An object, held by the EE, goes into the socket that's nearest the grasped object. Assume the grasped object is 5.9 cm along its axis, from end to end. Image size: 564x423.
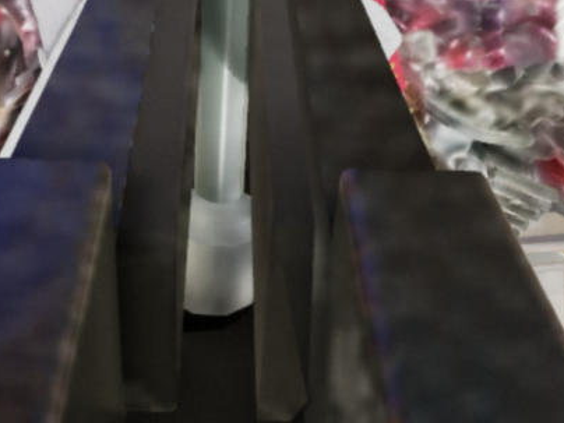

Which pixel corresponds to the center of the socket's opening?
(203, 288)
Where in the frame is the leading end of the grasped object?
(210, 292)
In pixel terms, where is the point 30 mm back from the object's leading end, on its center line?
(227, 37)
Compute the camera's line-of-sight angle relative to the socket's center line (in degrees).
46°
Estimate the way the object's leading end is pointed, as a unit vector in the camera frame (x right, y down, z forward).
[-0.07, 0.94, 0.34]
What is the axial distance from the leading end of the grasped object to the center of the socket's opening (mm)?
6 mm
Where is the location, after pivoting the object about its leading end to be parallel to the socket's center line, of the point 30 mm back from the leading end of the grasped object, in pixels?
(178, 49)
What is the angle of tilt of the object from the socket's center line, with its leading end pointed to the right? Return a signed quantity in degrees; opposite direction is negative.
-9
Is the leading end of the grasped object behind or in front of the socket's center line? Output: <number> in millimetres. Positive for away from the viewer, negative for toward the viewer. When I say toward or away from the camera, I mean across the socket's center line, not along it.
-7
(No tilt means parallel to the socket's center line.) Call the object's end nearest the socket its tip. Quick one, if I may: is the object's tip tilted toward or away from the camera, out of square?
Toward
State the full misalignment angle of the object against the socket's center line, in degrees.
10°
